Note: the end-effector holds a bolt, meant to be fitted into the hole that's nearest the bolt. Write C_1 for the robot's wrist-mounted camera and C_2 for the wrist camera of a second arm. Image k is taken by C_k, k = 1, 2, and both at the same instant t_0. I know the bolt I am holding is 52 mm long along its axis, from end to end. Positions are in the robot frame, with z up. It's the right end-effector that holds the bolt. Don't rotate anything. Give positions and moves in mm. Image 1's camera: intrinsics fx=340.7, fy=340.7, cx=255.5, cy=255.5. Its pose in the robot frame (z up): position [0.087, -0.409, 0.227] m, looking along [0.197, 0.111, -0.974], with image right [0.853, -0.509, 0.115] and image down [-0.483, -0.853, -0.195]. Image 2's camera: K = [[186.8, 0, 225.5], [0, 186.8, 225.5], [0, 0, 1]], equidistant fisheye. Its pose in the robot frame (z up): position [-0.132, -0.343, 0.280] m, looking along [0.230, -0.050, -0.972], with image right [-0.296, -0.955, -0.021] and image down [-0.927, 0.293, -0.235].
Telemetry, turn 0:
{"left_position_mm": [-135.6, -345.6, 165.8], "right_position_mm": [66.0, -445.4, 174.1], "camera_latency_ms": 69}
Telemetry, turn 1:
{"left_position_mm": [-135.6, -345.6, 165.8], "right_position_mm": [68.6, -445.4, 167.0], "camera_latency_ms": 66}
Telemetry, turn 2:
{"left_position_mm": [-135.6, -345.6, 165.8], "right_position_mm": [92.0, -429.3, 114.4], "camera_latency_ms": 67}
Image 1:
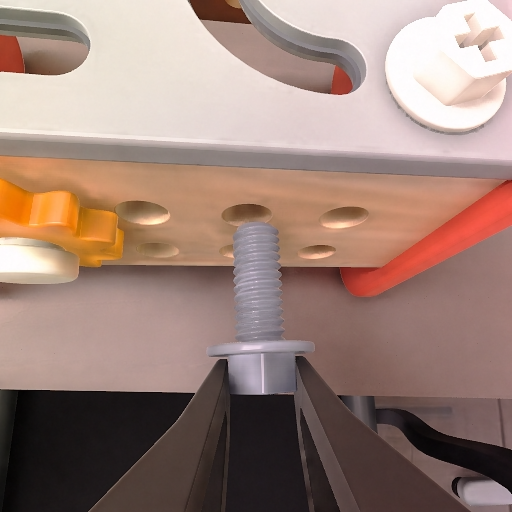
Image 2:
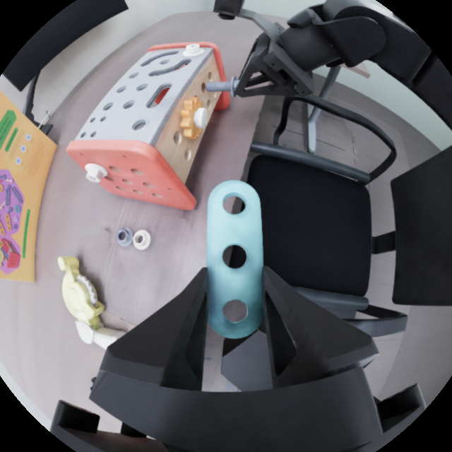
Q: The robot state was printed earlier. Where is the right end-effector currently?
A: [92.0, -429.3, 114.4]
